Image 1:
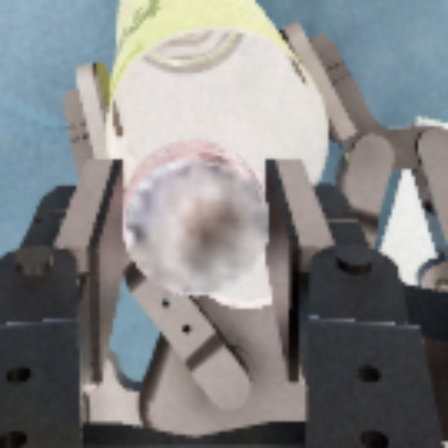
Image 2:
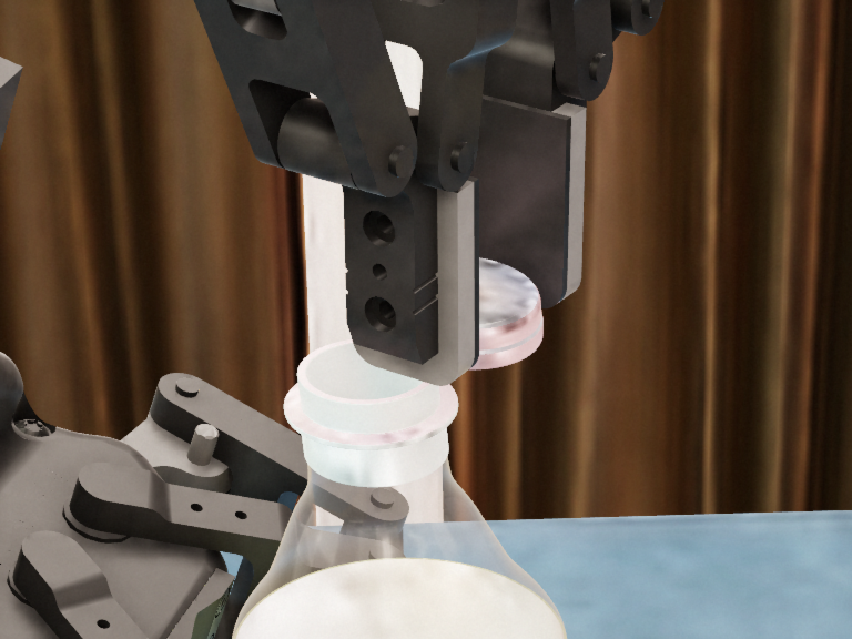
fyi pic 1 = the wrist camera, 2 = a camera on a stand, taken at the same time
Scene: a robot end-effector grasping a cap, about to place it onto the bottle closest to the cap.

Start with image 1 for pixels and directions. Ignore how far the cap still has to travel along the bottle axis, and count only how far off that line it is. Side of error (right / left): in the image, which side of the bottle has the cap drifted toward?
Left
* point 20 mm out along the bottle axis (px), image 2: [363, 268]
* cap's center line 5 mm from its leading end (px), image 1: [193, 219]
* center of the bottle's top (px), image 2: [367, 369]
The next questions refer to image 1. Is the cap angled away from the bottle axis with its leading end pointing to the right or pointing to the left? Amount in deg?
right, 1 deg
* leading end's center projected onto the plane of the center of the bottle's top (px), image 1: [193, 195]
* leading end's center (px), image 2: [462, 330]
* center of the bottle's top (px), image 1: [247, 254]
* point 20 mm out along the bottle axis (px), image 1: [256, 310]
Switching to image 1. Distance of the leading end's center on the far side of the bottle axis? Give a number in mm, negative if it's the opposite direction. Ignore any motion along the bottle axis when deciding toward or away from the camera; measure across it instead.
-14.0
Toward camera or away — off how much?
14.0 mm toward the camera.
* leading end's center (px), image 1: [194, 209]
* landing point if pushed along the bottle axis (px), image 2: [463, 362]
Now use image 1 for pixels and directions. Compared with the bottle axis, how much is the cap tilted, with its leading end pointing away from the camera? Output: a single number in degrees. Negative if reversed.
5
